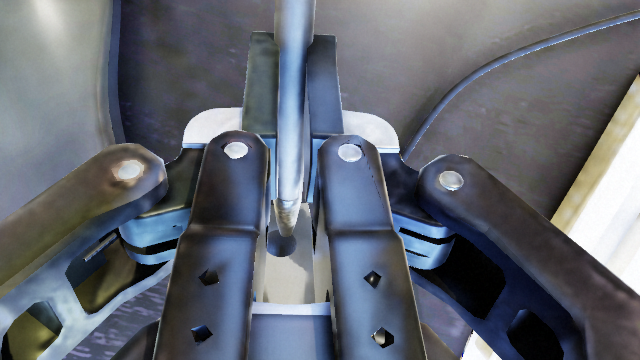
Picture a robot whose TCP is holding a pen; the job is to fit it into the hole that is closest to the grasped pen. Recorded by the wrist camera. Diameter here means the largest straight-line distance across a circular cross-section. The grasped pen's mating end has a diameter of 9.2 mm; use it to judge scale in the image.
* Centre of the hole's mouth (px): (280, 243)
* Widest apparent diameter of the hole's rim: 34 px
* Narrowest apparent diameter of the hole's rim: 27 px
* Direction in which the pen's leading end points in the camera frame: [-0.07, 0.68, 0.73]
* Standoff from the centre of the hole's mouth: 0.0005 m
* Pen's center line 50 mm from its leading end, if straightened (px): (305, 120)
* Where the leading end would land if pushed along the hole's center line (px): (285, 233)

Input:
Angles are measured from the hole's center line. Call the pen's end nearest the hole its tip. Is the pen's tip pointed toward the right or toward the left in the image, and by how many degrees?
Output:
Toward the right, 4°

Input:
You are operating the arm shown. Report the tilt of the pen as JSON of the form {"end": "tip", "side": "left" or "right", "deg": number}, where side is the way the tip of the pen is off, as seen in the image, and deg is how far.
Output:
{"end": "tip", "side": "right", "deg": 4}

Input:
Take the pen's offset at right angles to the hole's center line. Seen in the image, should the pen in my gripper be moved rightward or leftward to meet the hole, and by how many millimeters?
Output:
Leftward, 1.3 mm

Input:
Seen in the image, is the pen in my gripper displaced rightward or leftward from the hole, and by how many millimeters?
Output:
Rightward, 1.3 mm

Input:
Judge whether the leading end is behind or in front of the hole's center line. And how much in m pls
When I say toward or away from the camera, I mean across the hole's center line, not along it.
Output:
Behind, 0.0043 m

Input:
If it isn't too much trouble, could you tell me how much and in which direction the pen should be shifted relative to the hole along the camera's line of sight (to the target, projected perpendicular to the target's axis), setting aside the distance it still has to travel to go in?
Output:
4.3 mm toward the camera
